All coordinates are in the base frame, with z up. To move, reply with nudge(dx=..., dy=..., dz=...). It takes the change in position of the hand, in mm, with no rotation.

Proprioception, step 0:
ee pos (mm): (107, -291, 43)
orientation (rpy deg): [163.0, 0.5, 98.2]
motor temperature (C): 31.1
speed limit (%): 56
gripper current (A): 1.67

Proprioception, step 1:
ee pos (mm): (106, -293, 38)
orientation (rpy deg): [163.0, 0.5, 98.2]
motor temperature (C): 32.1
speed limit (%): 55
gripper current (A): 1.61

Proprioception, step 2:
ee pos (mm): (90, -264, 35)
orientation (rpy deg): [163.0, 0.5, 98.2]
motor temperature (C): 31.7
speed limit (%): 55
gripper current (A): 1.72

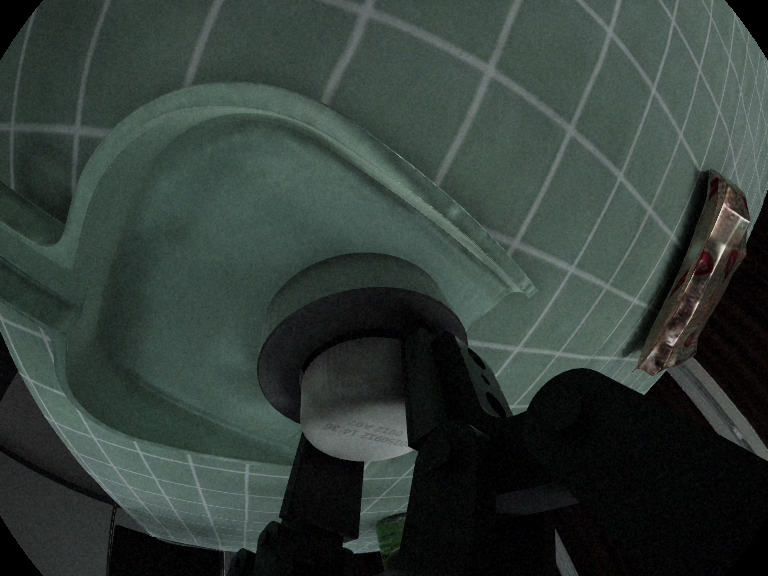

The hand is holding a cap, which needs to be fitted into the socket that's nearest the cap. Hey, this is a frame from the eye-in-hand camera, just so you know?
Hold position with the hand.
nudge(dx=0, dy=0, dz=0)
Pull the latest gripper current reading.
1.72 A
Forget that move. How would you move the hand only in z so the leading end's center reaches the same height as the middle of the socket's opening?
nudge(dx=0, dy=0, dz=-4)
